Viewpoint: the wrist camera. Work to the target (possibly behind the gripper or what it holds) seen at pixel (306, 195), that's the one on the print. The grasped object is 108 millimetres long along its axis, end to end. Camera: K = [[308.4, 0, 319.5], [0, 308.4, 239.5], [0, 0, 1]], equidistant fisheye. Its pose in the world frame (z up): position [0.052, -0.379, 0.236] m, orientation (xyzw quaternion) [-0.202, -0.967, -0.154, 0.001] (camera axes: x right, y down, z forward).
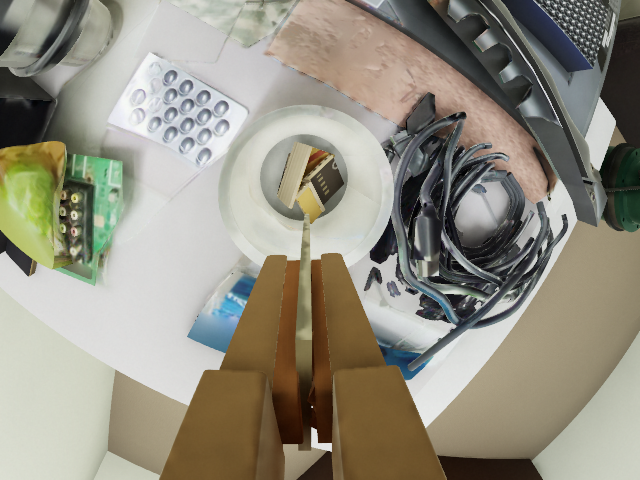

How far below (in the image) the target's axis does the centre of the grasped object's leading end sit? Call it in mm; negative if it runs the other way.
8.5
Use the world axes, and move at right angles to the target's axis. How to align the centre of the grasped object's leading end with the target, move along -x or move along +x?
-x
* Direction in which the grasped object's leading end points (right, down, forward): [-0.04, -0.28, 0.96]
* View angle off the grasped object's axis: 11 degrees
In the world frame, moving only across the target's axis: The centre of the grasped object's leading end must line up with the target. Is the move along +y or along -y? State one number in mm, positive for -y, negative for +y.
7.9
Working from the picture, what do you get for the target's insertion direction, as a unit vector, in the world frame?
[0.00, 0.00, -1.00]
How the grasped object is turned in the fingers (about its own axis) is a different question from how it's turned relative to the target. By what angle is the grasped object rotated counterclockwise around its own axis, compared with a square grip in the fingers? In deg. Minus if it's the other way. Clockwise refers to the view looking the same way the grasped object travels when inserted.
-2
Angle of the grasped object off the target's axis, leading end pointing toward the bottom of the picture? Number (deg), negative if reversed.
1
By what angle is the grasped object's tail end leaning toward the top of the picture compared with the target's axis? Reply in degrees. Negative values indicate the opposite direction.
1
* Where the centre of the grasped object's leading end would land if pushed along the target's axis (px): (306, 213)
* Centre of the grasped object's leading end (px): (307, 214)
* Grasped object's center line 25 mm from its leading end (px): (306, 228)
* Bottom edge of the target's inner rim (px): (307, 275)
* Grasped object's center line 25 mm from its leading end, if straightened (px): (308, 229)
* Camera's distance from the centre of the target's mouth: 14.0 cm
